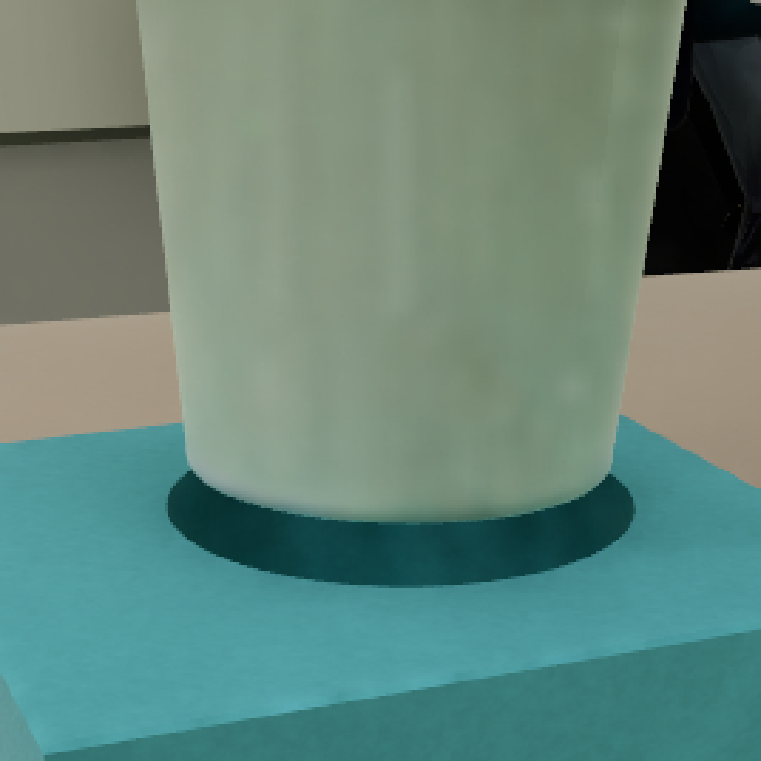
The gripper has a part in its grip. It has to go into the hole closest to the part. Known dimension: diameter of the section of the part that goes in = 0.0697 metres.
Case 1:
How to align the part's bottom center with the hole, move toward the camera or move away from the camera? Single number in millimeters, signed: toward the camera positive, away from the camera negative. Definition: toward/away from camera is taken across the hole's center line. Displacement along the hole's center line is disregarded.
0.6

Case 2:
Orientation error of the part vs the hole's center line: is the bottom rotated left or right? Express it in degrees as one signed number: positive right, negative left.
0

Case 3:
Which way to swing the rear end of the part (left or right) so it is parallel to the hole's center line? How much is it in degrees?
0°

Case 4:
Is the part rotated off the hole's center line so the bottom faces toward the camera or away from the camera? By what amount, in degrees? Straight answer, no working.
Toward, 4°
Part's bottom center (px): (398, 467)
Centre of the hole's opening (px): (399, 498)
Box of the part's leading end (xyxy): [190, 419, 607, 527]
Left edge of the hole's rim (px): (167, 495)
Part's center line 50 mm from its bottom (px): (407, 109)
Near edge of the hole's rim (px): (398, 586)
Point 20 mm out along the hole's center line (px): (402, 367)
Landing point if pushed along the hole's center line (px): (397, 496)
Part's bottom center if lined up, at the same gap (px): (400, 469)
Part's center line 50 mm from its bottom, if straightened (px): (404, 111)
